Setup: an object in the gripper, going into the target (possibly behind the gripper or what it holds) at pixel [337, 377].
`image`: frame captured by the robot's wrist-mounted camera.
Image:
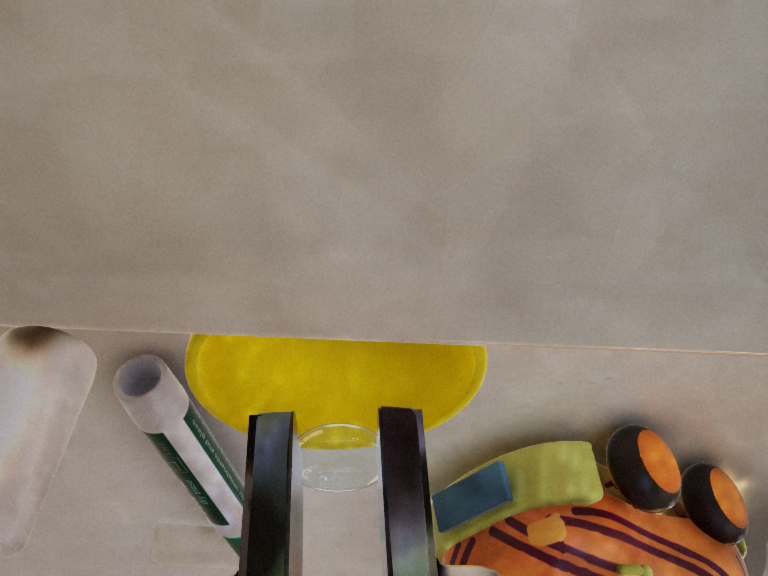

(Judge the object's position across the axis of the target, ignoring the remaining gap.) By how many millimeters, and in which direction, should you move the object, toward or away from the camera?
7.6 mm away from the camera

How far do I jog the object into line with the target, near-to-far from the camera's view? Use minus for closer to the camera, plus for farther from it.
+7.6 mm

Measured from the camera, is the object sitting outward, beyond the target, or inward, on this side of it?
Inward
